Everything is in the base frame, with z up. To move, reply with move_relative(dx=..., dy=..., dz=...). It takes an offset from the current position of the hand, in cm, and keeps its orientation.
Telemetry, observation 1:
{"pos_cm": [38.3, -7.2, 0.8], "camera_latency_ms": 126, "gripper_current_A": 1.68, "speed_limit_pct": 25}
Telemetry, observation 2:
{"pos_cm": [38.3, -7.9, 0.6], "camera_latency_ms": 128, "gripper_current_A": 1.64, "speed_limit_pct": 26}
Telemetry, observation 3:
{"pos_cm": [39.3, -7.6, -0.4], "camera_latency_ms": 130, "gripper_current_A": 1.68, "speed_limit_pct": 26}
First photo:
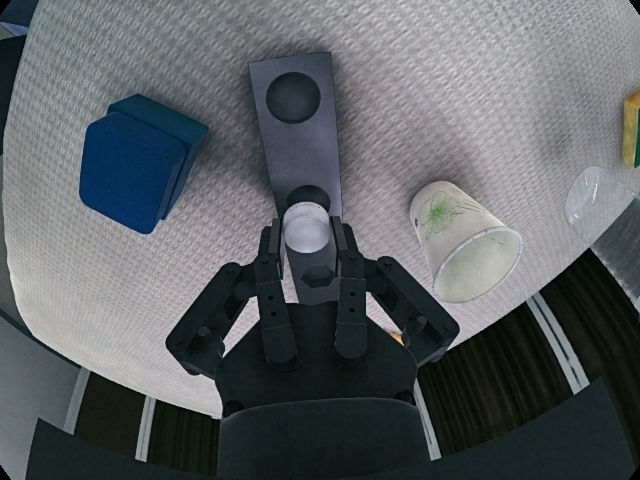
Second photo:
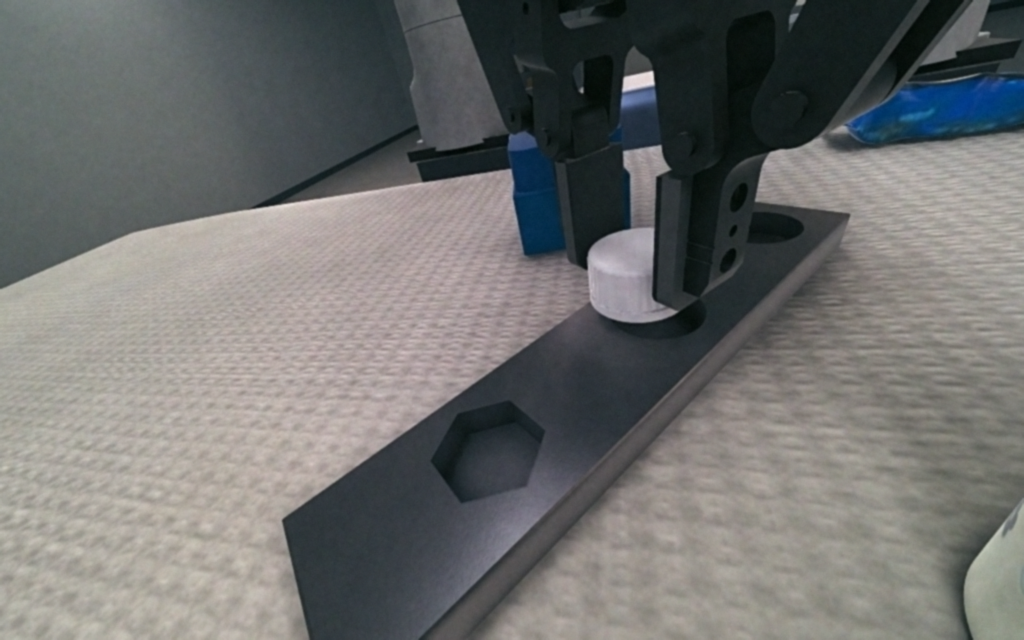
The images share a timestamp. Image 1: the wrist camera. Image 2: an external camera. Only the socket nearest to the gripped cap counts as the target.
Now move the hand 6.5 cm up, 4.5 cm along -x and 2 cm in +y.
move_relative(dx=-4.5, dy=2.0, dz=6.5)
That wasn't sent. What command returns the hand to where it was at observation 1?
move_relative(dx=-1.0, dy=0.4, dz=1.2)
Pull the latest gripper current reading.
1.68 A
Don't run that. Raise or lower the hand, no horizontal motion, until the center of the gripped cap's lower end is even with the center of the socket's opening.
move_relative(dx=0.0, dy=0.0, dz=-1.0)
